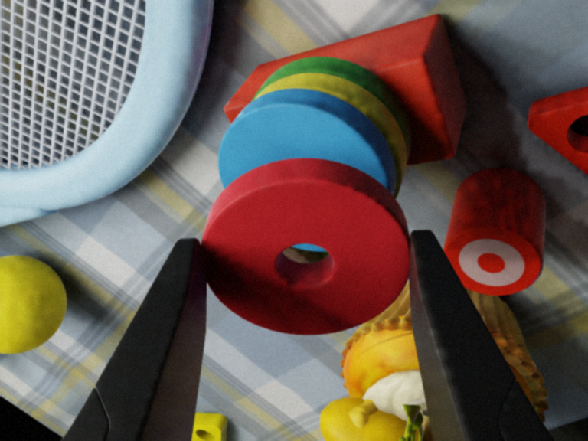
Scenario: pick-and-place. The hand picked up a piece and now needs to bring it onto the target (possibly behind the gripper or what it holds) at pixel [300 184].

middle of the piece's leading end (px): (306, 241)
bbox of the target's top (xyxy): [216, 103, 390, 252]
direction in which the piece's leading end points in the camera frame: [0.04, -0.63, 0.78]
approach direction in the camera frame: [0.32, -0.62, 0.71]
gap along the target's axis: 18.6 mm
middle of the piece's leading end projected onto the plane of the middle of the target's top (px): (330, 191)
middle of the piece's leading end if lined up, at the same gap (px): (273, 234)
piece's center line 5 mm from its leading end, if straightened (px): (299, 257)
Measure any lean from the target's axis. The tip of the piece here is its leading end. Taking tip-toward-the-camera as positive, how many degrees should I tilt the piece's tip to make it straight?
8 degrees
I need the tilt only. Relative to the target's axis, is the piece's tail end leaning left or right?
right
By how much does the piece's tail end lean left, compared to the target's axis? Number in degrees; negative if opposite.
-15
